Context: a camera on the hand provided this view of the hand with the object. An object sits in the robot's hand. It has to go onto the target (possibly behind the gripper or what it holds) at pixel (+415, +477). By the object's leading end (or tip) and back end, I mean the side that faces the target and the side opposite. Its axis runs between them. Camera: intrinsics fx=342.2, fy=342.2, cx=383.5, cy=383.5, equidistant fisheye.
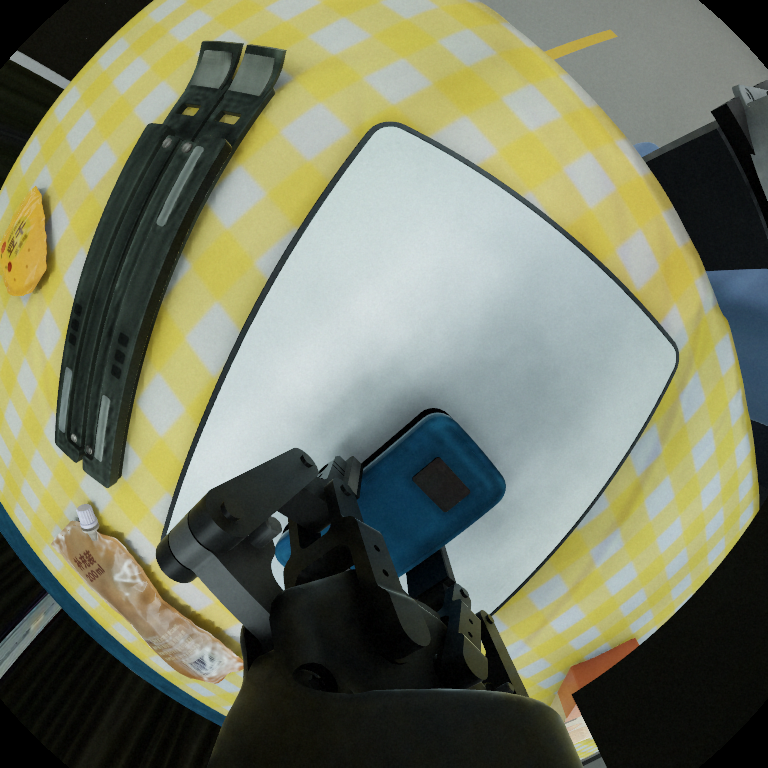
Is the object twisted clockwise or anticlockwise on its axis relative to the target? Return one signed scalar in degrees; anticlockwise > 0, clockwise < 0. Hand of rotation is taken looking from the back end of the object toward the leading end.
-16.7
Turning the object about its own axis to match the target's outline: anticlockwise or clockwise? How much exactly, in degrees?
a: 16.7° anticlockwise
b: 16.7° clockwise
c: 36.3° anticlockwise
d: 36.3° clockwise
a
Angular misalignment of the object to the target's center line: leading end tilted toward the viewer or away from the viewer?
away
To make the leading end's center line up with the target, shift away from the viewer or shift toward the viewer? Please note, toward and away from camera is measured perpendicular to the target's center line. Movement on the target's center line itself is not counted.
toward
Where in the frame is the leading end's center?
(385, 507)
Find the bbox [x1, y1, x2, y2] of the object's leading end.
[277, 398, 498, 587]
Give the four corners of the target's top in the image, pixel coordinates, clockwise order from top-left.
(381, 112), (684, 353), (425, 670), (156, 549)
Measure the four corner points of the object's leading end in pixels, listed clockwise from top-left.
(277, 530), (435, 398), (498, 472), (344, 587)
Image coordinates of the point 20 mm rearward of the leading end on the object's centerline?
(386, 526)
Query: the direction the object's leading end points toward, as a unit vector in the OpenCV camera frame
[-0.02, -0.13, 0.99]
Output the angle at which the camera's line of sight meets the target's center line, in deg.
27.7°
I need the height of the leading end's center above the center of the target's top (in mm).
4.9 mm
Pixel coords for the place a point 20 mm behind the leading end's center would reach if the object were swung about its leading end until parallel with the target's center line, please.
(385, 528)
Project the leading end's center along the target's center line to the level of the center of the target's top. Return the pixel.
(385, 502)
